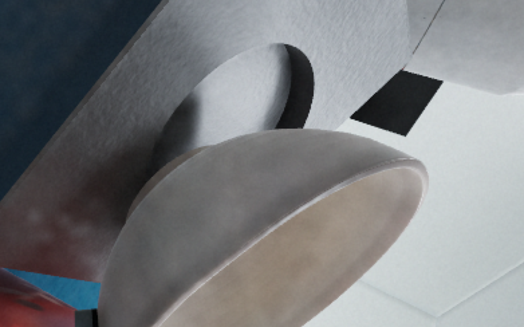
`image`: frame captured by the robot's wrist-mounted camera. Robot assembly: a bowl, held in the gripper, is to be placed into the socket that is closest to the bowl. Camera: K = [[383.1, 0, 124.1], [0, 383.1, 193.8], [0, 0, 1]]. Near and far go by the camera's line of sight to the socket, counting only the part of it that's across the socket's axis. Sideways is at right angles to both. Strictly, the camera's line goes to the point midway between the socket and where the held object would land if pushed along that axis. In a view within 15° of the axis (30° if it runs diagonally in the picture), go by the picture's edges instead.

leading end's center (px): (184, 201)
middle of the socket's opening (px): (232, 145)
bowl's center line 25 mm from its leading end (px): (221, 246)
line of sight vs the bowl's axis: 59.0°
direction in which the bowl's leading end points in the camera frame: [-0.45, -0.66, 0.61]
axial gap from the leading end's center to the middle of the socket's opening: 0.3 cm
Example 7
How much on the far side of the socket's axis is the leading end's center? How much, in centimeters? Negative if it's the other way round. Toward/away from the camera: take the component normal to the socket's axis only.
0.2
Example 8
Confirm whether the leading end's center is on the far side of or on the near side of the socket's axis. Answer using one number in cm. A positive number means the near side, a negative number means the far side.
-0.2
